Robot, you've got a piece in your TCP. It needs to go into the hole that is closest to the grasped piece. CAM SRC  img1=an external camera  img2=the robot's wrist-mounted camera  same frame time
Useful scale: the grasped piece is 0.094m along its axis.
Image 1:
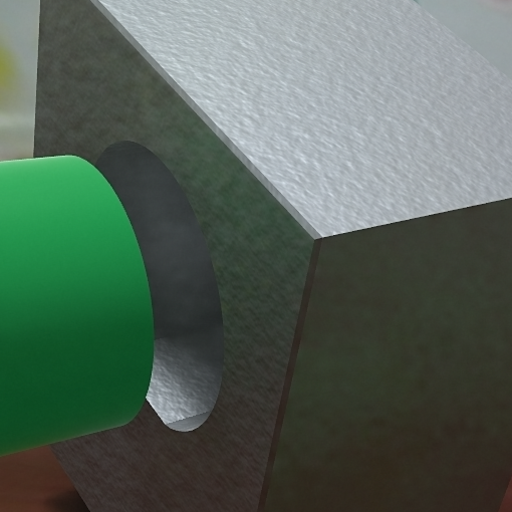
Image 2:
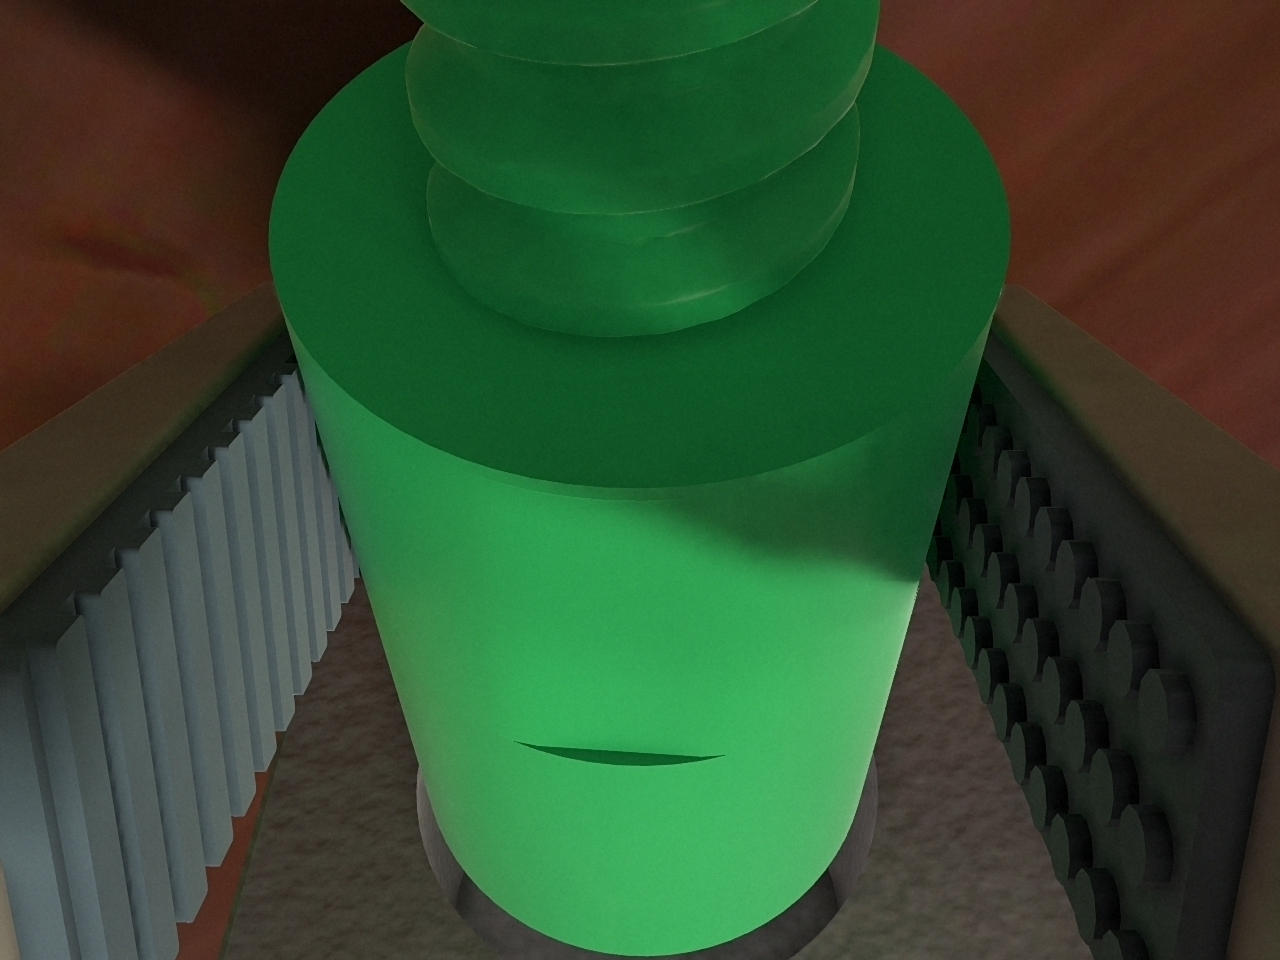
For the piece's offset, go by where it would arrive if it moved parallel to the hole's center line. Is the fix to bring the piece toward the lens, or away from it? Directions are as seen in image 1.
Away from the lens, 1 mm.
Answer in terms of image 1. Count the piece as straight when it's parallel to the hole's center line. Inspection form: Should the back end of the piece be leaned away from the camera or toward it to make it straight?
The back end should be leaned 2° away from the camera.
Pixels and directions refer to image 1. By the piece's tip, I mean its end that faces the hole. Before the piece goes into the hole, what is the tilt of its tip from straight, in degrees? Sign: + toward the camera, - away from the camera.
-2°
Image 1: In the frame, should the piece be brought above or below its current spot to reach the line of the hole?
Below
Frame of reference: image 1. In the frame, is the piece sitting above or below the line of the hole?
Above
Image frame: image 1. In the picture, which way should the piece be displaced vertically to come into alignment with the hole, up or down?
Down
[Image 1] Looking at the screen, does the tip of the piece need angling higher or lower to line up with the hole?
Higher
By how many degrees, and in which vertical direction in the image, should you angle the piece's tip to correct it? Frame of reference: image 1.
2° up
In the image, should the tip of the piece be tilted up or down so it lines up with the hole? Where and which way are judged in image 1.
up
